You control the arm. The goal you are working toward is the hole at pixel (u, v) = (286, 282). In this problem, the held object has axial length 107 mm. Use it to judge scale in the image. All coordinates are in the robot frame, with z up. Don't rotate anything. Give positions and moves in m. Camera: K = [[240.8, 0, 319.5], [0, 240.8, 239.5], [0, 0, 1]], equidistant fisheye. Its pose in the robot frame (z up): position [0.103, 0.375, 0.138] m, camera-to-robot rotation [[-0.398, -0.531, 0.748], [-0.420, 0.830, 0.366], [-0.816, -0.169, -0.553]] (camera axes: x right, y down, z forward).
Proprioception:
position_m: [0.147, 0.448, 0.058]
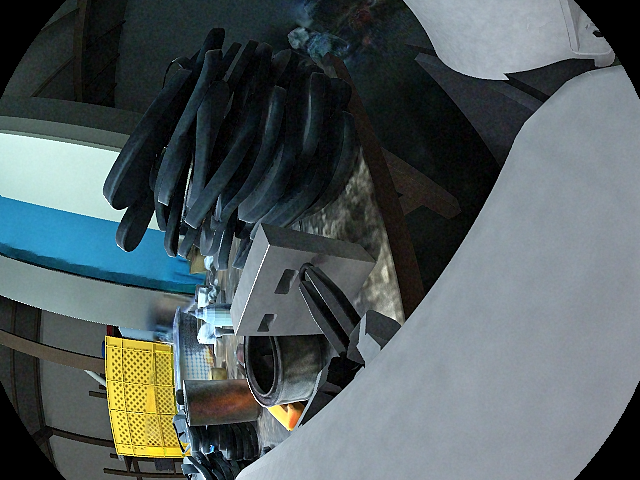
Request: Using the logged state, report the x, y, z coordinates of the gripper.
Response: [0.147, 0.448, 0.058]
